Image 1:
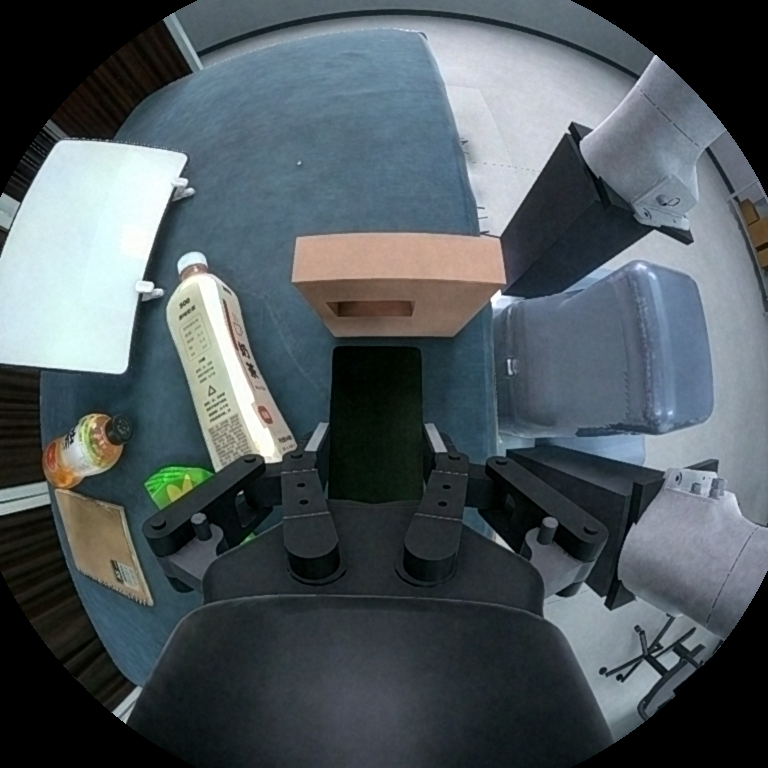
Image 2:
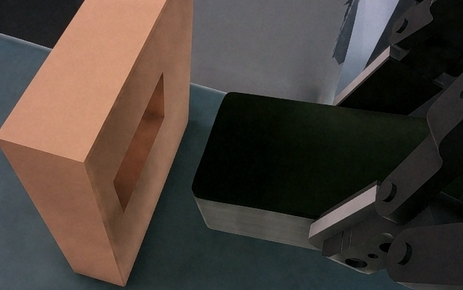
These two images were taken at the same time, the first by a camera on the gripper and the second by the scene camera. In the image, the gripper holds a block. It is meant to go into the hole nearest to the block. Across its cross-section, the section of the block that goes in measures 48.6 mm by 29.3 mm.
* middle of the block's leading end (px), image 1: (376, 354)

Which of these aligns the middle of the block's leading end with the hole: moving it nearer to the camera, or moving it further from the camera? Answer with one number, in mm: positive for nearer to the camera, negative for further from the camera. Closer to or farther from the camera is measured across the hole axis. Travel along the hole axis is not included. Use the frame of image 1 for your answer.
1.9
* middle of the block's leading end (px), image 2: (212, 159)
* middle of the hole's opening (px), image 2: (142, 144)
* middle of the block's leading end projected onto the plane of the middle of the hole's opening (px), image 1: (377, 310)

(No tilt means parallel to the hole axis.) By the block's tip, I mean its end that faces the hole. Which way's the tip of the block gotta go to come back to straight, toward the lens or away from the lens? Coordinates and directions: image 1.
Toward

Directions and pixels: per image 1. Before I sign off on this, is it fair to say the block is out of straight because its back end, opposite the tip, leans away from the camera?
No
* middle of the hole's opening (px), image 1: (371, 309)
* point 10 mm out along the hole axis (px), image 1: (371, 325)

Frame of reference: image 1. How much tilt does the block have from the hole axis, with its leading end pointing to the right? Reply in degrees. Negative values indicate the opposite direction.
1

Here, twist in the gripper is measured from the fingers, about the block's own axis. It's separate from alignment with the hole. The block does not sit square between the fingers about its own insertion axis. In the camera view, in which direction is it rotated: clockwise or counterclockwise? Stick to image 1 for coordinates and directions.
Clockwise
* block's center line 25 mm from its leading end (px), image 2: (275, 170)
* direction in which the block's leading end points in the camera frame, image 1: [0.01, -0.96, 0.26]
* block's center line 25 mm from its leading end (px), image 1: (376, 396)
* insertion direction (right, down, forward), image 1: [0.00, -1.00, 0.06]
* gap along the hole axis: 27.3 mm
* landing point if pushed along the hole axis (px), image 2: (145, 140)

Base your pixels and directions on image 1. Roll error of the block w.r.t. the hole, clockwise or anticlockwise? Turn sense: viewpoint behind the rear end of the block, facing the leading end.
clockwise
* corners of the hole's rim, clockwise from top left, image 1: (325, 301), (416, 300), (411, 316), (334, 317)
